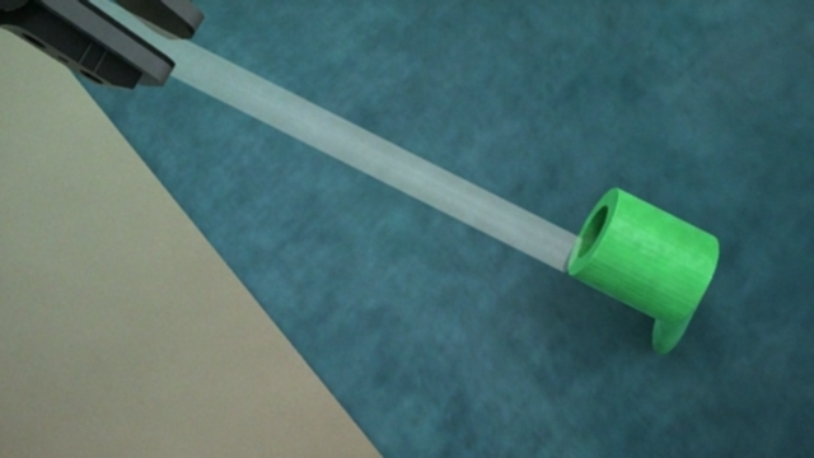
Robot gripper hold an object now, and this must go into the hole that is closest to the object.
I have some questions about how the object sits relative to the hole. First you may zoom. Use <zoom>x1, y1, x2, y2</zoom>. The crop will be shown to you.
<zoom>450, 170, 650, 370</zoom>
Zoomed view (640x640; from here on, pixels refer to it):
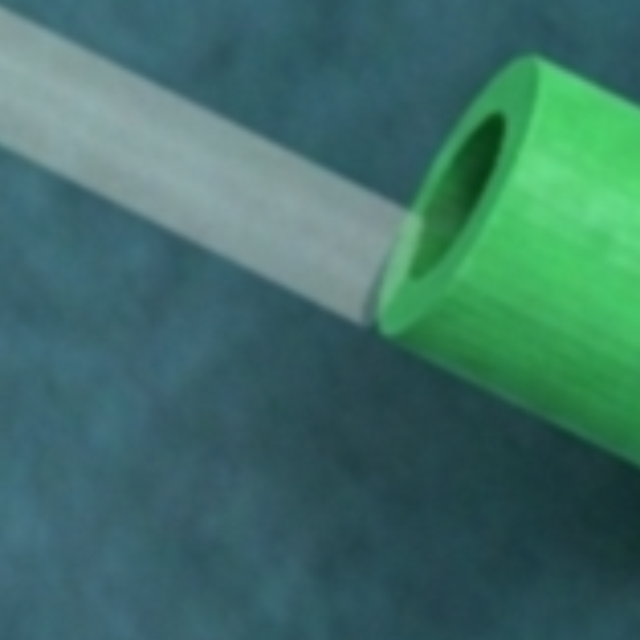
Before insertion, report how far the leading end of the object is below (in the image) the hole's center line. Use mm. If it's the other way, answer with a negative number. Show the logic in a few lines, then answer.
Leading end at (391, 271), hole at (456, 195)
Gap along the axis ≈ 1.5 mm
Pushed straight in, it lands at (407, 279)
Its miss has a component of 96.7 px toward the bottom of the picture
Scale that way ≈ 11.4 px/mm
Offset = 96.7 / 11.4 = 8.5 mm
Answer: +8.5
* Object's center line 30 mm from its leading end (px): (89, 119)
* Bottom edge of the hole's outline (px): (412, 279)
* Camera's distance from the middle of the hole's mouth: 22.6 cm
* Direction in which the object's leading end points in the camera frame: [0.89, 0.45, 0.02]
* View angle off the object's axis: 78°
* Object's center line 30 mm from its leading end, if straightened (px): (89, 120)
